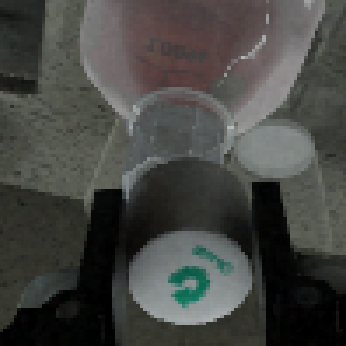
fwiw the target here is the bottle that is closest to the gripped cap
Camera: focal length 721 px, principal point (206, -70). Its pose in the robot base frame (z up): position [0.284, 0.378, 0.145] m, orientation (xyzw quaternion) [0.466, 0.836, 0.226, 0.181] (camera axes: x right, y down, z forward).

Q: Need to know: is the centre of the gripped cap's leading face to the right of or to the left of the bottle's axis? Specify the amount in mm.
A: right, 5.1 mm

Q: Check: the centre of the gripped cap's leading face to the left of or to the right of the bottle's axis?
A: right

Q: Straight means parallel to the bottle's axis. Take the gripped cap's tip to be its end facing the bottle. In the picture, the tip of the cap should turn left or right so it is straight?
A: right

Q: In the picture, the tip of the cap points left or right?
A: left

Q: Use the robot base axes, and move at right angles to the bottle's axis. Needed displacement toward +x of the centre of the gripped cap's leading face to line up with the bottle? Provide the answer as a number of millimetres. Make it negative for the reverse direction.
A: 3.2

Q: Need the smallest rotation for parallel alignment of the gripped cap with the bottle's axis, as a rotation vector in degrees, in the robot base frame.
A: [-1, 15, 0]

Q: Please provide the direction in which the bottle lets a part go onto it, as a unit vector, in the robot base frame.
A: [0.00, 0.00, -1.00]

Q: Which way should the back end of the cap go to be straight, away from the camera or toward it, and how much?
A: Away from the camera, 14 degrees.
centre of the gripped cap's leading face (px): (187, 208)
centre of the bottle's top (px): (171, 191)
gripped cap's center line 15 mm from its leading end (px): (188, 252)
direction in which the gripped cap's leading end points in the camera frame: [-0.03, -0.34, 0.94]
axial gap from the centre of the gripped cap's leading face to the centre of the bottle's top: 5.5 mm
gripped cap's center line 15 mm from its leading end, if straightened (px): (180, 261)
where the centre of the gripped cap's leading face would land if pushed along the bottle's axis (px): (190, 191)
